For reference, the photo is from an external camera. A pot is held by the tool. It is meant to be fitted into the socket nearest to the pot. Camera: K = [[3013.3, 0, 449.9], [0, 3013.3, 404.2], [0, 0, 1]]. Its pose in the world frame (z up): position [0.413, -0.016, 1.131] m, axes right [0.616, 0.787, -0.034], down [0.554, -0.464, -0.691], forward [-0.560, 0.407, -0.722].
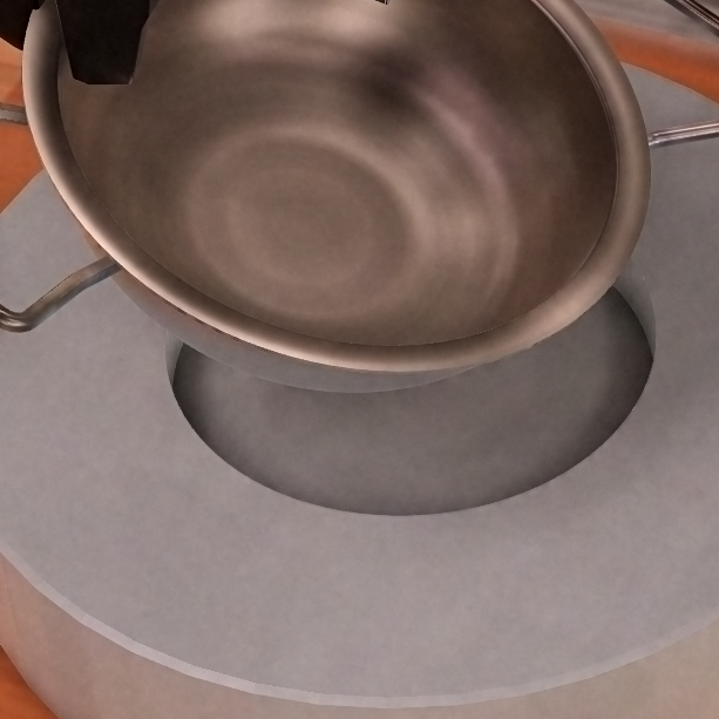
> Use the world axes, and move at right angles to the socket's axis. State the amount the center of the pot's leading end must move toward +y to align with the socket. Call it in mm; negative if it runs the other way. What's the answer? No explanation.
9.5

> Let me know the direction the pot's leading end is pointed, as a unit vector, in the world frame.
[-0.28, -0.15, -0.95]

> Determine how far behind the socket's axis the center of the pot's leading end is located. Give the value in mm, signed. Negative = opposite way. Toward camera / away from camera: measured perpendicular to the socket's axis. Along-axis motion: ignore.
6.8

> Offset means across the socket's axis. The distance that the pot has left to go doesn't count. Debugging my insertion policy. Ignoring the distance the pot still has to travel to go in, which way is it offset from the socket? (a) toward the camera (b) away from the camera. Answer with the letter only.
b

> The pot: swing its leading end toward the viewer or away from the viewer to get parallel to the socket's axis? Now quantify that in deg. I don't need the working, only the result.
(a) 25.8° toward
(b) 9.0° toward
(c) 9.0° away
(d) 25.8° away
b

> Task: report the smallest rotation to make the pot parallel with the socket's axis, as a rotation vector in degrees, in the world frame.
[9, -16, 0]

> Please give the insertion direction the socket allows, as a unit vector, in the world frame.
[0.00, 0.00, -1.00]

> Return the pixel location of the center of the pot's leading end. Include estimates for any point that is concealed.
[299, 230]

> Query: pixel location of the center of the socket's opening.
[410, 331]

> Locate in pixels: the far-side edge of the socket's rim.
[394, 167]

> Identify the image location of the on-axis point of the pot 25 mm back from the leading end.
[337, 126]

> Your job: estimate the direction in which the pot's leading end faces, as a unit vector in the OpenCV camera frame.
[-0.26, 0.57, 0.78]

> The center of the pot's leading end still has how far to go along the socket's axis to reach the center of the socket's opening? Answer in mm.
17.1 mm

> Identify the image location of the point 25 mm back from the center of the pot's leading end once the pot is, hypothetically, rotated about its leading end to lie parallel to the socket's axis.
[288, 107]

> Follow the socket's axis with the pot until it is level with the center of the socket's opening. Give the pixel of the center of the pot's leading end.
[307, 308]

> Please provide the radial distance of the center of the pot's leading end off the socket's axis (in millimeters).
17.3 mm
